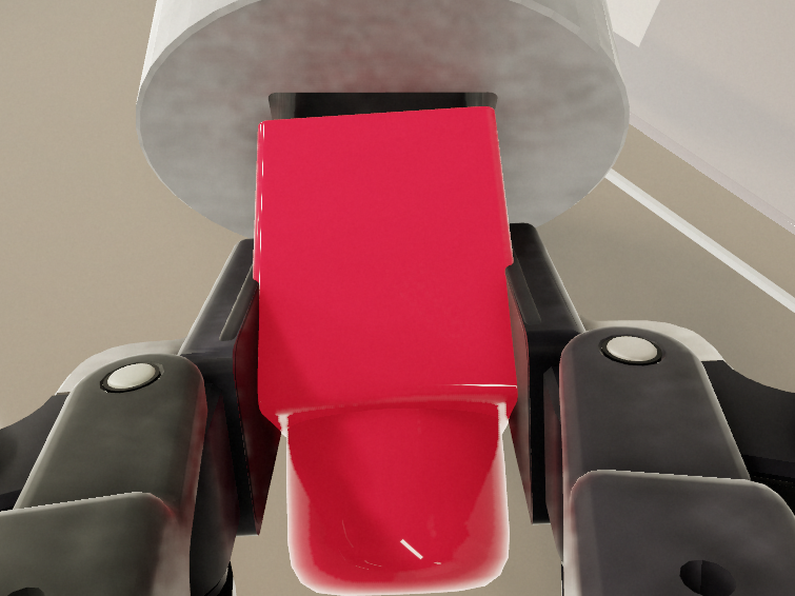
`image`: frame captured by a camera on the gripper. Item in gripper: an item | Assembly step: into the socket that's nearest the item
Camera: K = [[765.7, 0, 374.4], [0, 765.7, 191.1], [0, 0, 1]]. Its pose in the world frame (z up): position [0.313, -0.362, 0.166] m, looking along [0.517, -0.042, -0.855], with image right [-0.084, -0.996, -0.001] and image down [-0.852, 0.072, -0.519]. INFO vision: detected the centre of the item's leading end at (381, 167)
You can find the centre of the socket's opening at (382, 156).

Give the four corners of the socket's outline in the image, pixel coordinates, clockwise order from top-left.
(266, 92), (499, 92), (473, 208), (289, 208)
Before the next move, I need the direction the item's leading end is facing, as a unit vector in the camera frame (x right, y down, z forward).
[-0.04, -0.90, 0.44]
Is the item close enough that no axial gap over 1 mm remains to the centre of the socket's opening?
no
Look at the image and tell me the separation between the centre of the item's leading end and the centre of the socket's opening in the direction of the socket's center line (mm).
6 mm
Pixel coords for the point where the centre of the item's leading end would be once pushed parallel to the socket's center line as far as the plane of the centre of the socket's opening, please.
(381, 134)
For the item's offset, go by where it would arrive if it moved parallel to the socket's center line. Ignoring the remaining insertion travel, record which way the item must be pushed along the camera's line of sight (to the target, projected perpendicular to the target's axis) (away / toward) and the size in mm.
Away, 6 mm
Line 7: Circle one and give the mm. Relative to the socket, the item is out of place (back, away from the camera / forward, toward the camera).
Forward, toward the camera, 6 mm
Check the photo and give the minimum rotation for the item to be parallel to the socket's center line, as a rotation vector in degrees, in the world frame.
[0, 5, -2]
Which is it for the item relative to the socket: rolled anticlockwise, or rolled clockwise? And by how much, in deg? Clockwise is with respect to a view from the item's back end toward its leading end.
anticlockwise, 4°
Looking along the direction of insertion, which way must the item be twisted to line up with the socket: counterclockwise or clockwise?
clockwise
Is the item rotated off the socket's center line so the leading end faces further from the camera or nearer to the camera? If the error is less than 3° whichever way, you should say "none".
nearer
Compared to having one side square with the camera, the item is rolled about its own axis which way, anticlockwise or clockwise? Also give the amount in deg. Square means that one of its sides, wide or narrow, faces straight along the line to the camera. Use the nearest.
anticlockwise, 2°
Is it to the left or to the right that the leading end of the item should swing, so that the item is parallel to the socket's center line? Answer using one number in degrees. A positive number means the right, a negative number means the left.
2
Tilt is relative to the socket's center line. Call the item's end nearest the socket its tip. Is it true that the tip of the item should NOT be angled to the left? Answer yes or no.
yes
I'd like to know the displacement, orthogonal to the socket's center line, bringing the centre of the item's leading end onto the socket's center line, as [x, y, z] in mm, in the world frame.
[0.0, -0.1, -6.2]
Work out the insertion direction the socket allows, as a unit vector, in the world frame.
[1.00, -0.08, 0.00]
